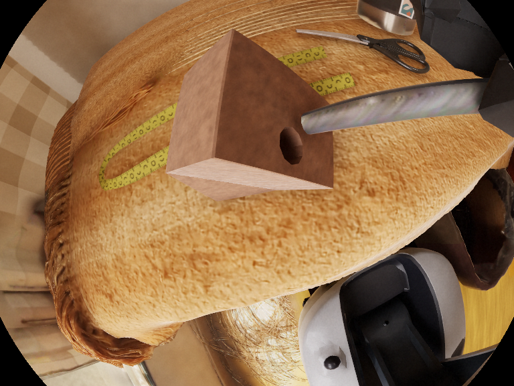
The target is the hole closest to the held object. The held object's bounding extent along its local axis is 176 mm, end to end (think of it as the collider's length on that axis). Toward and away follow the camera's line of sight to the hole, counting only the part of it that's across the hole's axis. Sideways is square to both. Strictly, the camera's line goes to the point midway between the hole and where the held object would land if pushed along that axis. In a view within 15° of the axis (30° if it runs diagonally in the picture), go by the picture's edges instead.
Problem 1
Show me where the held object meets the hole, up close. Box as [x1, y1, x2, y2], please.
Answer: [250, 50, 410, 210]
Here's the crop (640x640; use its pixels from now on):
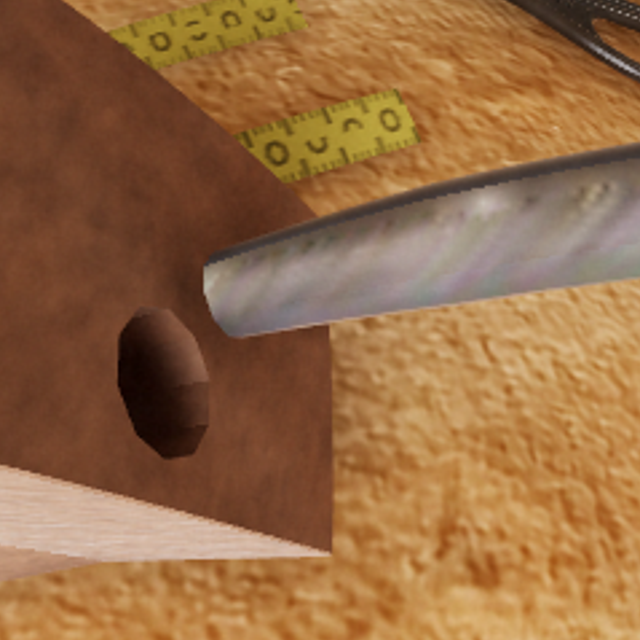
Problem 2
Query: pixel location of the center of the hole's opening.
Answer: [167, 382]
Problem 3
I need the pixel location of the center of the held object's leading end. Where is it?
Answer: [227, 295]
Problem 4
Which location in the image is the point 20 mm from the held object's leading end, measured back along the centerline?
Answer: [397, 255]
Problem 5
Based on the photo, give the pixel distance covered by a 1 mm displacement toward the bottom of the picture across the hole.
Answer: 9.6
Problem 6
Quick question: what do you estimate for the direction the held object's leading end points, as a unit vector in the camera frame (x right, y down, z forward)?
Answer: [-0.69, 0.02, 0.72]
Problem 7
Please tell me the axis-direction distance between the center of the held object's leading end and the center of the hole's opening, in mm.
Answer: 4.2 mm
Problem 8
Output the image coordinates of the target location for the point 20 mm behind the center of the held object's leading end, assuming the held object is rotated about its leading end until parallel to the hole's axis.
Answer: [397, 256]
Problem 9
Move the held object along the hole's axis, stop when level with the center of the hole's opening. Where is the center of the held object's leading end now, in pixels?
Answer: [196, 303]
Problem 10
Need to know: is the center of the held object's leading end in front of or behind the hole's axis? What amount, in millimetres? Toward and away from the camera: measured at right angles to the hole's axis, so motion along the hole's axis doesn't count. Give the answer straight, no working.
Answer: Behind, 9.5 mm
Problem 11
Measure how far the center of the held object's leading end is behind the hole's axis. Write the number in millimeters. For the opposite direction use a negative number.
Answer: 9.5
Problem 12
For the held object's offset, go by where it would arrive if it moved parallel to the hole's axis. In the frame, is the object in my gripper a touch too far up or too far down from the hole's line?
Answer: up
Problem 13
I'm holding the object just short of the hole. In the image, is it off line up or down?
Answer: up
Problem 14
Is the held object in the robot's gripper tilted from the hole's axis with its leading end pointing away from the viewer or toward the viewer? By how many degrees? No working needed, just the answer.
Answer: 0 degrees
